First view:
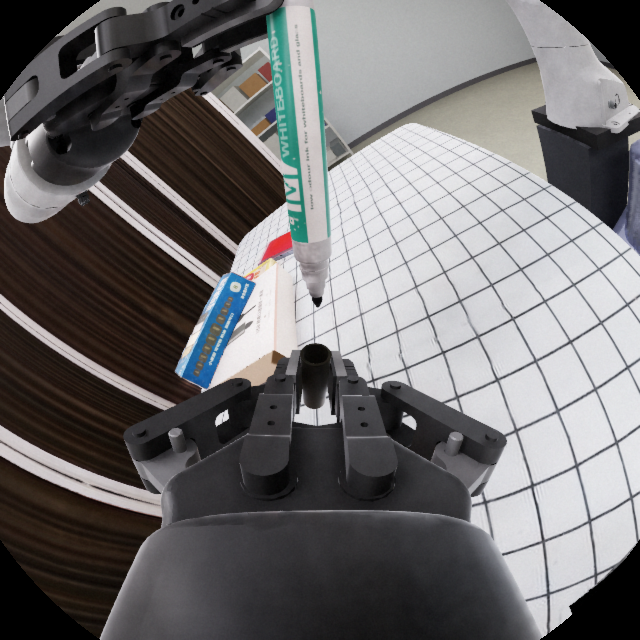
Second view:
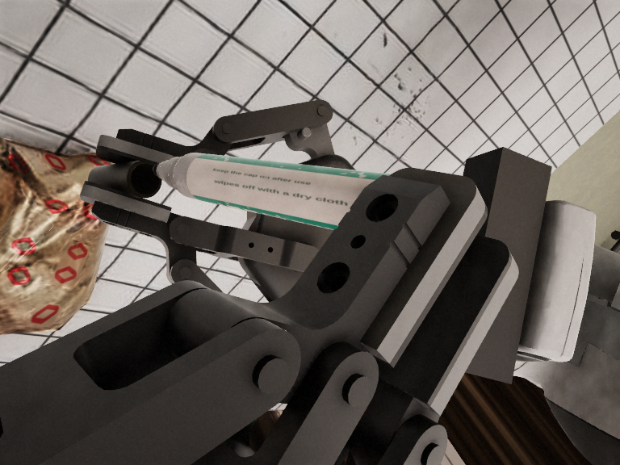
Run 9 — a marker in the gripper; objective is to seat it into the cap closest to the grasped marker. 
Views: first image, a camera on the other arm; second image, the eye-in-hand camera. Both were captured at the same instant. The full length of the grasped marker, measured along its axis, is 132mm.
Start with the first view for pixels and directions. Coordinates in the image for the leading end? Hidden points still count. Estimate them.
(318, 306)

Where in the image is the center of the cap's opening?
(315, 353)

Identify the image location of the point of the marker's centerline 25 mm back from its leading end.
(313, 260)

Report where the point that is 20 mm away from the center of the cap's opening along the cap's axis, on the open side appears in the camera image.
(316, 323)

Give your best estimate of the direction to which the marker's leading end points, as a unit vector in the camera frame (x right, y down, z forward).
[0.07, 0.75, 0.66]

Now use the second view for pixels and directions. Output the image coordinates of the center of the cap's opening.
(145, 179)

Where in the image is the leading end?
(154, 168)

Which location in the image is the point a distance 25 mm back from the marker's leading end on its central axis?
(188, 174)

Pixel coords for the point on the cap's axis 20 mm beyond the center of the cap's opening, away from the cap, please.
(169, 178)

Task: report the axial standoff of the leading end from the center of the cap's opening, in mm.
22.8

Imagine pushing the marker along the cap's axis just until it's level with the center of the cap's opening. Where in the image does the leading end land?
(126, 170)

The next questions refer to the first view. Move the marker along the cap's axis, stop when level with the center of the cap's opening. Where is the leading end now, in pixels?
(316, 341)

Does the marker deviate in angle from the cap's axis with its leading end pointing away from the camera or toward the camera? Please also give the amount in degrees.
2° away

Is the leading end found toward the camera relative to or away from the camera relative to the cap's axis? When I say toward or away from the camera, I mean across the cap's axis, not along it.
Away

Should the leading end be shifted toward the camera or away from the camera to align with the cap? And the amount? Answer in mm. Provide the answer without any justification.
9.0 mm toward

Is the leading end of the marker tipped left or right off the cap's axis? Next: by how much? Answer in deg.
6° right

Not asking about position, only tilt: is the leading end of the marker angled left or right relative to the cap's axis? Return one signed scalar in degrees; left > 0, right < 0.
-6

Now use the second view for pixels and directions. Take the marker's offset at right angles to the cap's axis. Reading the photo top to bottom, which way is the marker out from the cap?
Toward the top

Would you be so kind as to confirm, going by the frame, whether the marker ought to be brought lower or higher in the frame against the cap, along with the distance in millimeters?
Lower, 4.0 mm
